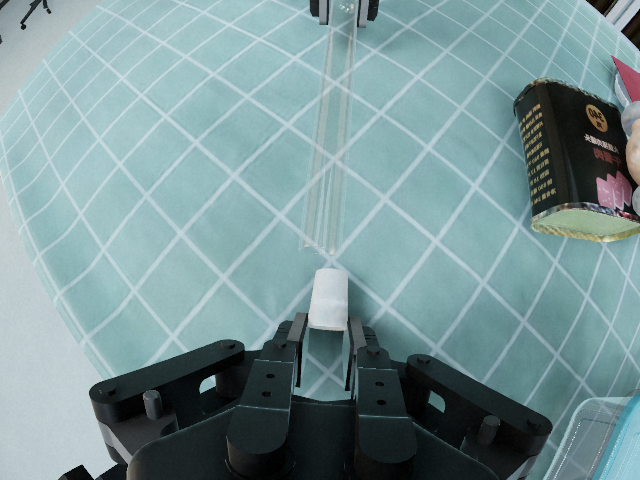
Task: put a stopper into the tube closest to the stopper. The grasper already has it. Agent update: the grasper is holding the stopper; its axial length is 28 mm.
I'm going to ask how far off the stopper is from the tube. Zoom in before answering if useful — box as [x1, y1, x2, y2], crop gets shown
[250, 230, 380, 360]
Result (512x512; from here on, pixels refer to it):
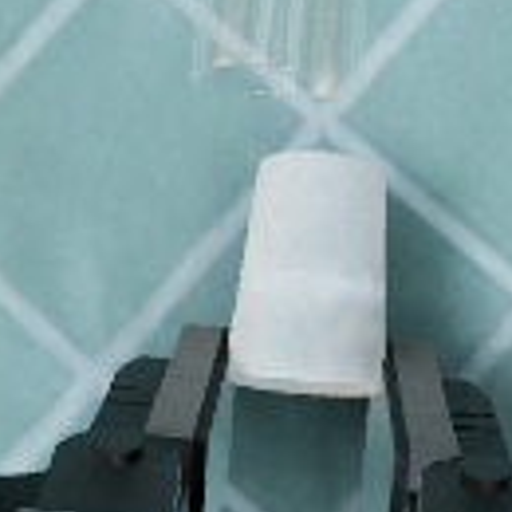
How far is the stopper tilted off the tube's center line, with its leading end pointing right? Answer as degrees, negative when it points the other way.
0
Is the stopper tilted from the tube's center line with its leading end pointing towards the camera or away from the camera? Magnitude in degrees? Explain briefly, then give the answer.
If it were straight, the stopper would be seen about 83° from end-on
It's seen about 75° from end-on
Its rear end leans 83 - 75 = 8° towards the camera, so its leading end points away from the camera
Final answer: away, 8°
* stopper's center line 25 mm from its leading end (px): (305, 363)
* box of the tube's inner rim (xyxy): [198, 69, 350, 100]
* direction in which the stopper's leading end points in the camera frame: [0.09, -0.93, 0.36]
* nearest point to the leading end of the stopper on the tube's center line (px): (267, 149)
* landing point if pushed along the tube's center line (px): (327, 107)
